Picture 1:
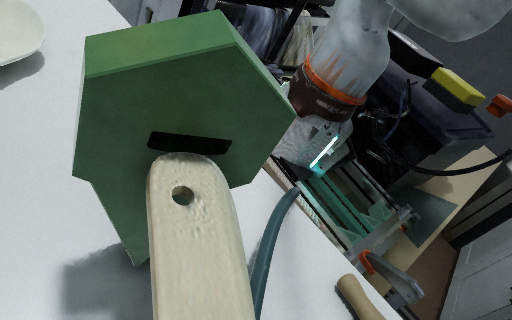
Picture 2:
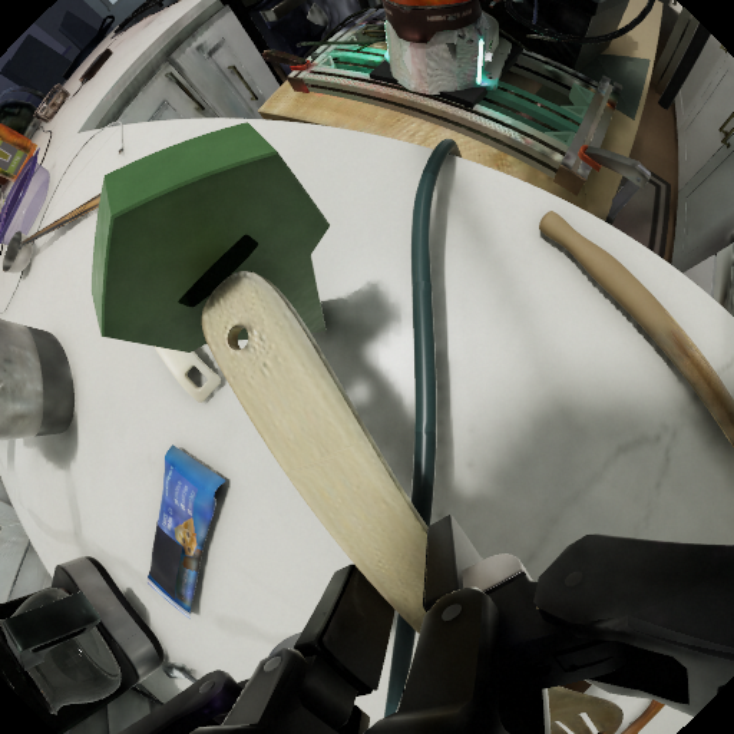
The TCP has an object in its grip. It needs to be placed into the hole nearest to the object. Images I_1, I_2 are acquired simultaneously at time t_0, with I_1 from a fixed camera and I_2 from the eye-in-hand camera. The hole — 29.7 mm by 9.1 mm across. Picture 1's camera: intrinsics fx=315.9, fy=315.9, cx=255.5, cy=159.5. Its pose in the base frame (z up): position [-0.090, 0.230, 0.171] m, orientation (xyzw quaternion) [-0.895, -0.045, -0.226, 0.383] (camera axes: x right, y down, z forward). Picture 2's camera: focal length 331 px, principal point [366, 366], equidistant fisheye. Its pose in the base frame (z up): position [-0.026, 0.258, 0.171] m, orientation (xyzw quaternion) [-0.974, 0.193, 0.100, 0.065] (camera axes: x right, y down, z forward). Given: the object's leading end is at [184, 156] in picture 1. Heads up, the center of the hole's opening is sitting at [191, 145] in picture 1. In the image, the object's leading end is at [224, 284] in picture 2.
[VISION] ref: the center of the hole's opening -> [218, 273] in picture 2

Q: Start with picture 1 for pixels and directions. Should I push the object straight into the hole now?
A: No. Swing the object's tail end 4° to the right and 4° toward the viewer, pivoting on its leading end. Shift the object 3 mm to the right and 3 mm toward the viewer. Then push it straight in.
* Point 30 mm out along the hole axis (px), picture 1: [210, 217]
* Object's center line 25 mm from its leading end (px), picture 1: [193, 220]
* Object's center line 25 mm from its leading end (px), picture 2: [263, 350]
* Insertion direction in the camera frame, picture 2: [-0.57, -0.79, 0.20]
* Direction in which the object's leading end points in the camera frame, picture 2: [-0.57, -0.82, 0.10]
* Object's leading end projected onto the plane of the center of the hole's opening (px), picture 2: [222, 280]
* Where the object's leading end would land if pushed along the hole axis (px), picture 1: [183, 152]
